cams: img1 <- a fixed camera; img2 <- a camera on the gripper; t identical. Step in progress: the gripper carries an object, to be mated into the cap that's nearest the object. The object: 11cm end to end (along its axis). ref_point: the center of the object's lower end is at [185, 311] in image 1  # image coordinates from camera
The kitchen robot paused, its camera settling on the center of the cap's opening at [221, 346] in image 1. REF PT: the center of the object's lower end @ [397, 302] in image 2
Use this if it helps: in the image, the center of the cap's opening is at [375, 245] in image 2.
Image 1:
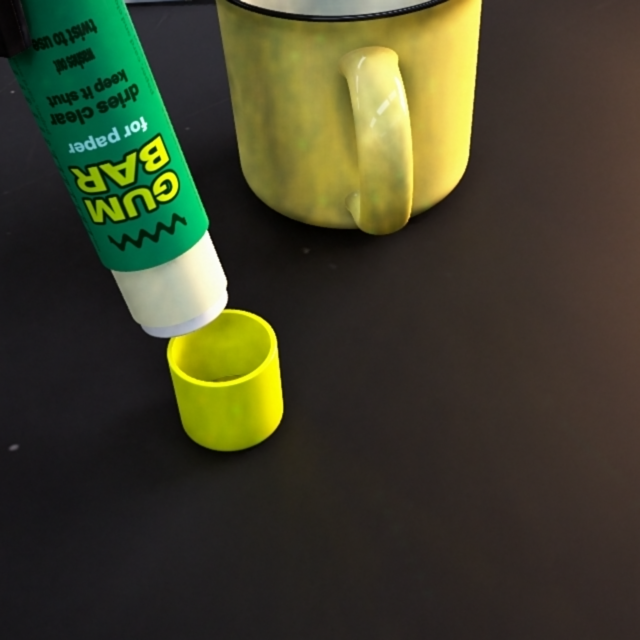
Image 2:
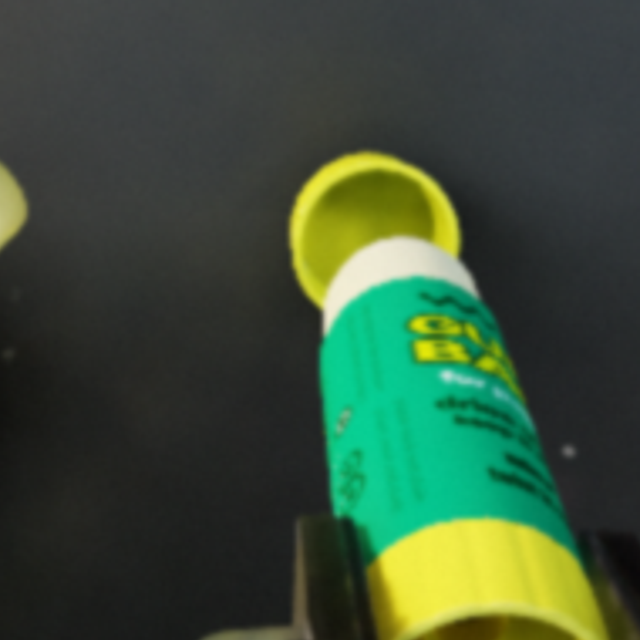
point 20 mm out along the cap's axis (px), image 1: [213, 292]
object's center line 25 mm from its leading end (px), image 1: [152, 234]
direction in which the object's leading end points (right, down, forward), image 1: [0.27, 0.79, 0.55]
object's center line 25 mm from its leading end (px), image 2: [411, 365]
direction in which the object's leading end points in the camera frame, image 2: [0.01, -0.53, 0.85]
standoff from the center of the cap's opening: 11.8 mm
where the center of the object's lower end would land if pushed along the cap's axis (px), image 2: [392, 292]
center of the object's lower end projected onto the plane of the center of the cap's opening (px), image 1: [190, 342]
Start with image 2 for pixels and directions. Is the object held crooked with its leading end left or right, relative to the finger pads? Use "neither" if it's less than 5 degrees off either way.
neither
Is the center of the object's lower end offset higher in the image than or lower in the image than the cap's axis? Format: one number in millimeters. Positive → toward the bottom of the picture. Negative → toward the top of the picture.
8.5
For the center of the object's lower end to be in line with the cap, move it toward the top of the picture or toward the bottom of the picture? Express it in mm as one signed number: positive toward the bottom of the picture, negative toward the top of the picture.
-8.5
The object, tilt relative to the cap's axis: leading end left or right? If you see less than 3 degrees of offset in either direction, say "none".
none
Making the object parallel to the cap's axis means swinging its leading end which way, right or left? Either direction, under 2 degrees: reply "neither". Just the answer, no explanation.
neither
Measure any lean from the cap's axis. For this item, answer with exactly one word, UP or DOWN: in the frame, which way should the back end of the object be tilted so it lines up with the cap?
UP
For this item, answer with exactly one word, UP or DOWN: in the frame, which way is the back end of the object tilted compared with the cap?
DOWN
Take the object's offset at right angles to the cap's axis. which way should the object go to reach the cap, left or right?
left
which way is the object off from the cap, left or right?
right
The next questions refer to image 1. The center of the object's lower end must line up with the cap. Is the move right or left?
right
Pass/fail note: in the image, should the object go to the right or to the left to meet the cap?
To the right
